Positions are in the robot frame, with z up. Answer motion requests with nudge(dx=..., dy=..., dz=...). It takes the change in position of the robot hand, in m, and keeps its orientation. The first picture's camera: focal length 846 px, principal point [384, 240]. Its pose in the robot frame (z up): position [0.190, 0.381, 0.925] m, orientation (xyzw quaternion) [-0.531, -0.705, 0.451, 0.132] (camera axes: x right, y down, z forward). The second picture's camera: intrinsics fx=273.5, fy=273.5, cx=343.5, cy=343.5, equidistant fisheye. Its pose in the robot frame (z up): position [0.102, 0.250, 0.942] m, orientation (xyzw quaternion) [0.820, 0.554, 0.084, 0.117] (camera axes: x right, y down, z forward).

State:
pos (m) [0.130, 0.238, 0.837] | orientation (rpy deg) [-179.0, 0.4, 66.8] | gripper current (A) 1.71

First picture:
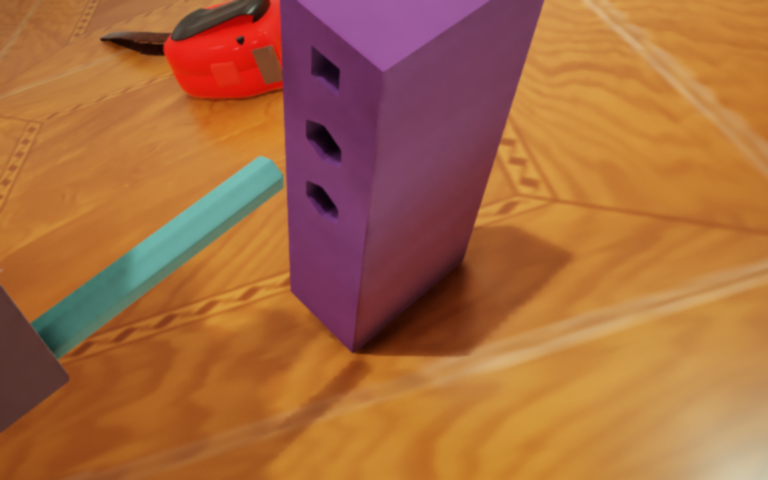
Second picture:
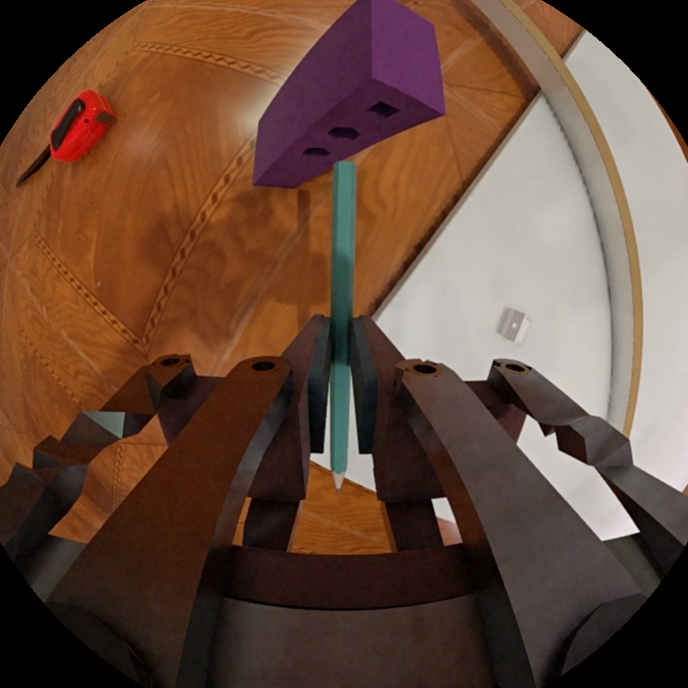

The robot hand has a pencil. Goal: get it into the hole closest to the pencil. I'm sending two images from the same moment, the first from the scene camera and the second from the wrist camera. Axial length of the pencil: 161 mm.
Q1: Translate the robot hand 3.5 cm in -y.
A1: nudge(dx=0.000, dy=-0.035, dz=0.000)
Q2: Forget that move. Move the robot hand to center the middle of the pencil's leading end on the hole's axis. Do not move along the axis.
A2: nudge(dx=0.000, dy=-0.001, dz=-0.002)
